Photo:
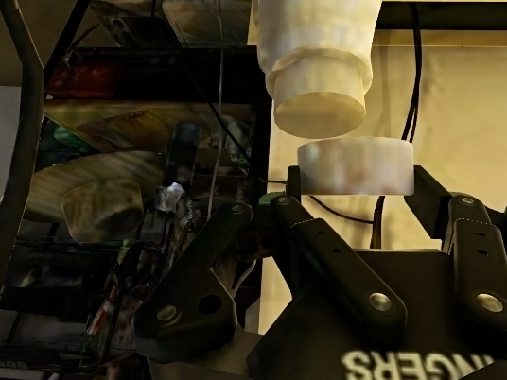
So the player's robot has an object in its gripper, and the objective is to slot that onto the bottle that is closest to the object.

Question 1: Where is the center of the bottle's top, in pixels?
[319, 118]
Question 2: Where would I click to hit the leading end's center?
[352, 147]
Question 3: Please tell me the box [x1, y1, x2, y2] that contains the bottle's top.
[273, 92, 364, 139]
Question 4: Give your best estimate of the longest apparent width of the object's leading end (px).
115 px
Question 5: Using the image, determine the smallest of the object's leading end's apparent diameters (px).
19 px
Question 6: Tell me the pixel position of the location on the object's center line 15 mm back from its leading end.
[353, 174]
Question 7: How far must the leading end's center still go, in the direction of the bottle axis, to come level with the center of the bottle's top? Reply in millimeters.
22 mm
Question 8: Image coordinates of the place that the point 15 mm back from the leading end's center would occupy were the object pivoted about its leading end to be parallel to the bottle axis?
[354, 172]
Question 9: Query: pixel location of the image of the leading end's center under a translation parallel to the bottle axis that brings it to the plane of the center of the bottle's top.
[349, 113]
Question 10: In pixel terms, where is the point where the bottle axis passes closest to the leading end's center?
[320, 151]
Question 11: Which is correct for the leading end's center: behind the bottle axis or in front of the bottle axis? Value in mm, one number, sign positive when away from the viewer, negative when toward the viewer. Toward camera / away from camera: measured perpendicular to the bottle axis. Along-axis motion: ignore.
-3
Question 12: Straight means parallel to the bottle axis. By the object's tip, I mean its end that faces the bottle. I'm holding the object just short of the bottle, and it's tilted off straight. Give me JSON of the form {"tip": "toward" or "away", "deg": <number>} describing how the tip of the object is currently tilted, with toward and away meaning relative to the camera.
{"tip": "toward", "deg": 15}
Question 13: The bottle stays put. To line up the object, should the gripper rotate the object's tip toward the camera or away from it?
Rotate the tip 15° away from the camera.
